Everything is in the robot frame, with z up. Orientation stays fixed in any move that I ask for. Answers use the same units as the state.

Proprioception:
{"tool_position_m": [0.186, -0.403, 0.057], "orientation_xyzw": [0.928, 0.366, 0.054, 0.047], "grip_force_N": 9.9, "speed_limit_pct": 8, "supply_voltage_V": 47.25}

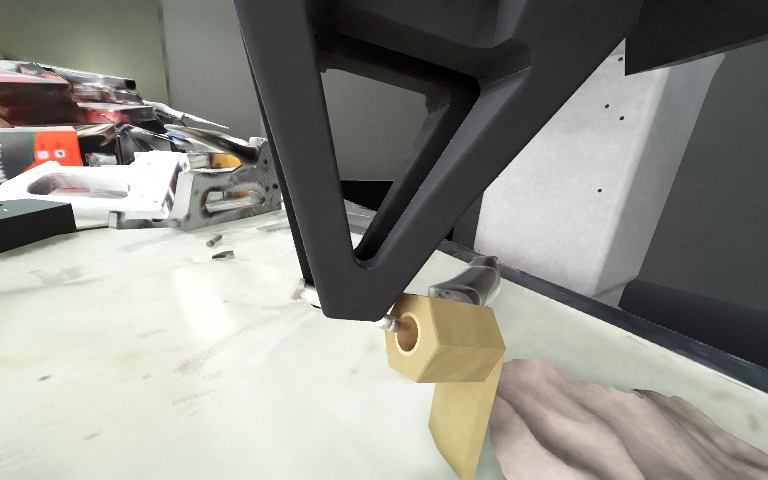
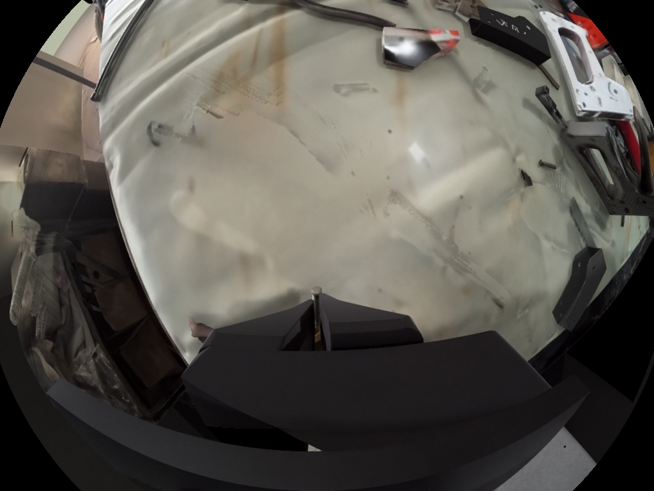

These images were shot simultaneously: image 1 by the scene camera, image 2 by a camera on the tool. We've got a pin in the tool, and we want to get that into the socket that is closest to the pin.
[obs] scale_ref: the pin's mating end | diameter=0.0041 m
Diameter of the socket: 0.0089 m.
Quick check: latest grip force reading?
9.9 N
